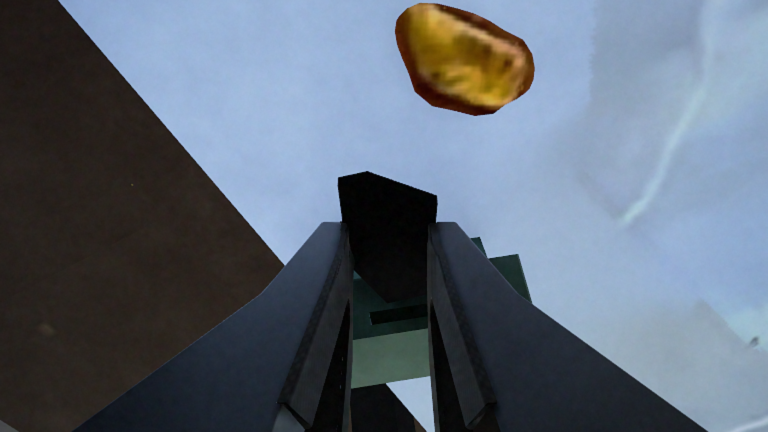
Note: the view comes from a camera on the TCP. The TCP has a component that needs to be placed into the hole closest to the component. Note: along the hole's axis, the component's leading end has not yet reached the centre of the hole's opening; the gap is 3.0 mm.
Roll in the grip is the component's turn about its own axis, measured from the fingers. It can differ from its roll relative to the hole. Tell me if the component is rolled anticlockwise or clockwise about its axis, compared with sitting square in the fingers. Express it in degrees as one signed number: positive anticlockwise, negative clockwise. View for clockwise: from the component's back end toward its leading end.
0
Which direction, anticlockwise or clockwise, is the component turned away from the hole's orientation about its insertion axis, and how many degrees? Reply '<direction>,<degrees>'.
clockwise,7
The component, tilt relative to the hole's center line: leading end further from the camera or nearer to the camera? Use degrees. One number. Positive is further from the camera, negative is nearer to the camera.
-8
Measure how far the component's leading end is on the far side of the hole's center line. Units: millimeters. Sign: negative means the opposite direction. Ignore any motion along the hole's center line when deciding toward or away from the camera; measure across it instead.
2
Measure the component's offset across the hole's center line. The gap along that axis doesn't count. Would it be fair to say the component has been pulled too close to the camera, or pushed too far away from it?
pushed
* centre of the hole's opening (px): (410, 312)
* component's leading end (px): (400, 298)
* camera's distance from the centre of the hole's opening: 13.6 cm
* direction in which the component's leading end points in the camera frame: [0.15, 0.63, 0.76]
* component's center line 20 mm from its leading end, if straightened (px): (394, 251)
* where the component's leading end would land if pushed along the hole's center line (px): (401, 304)
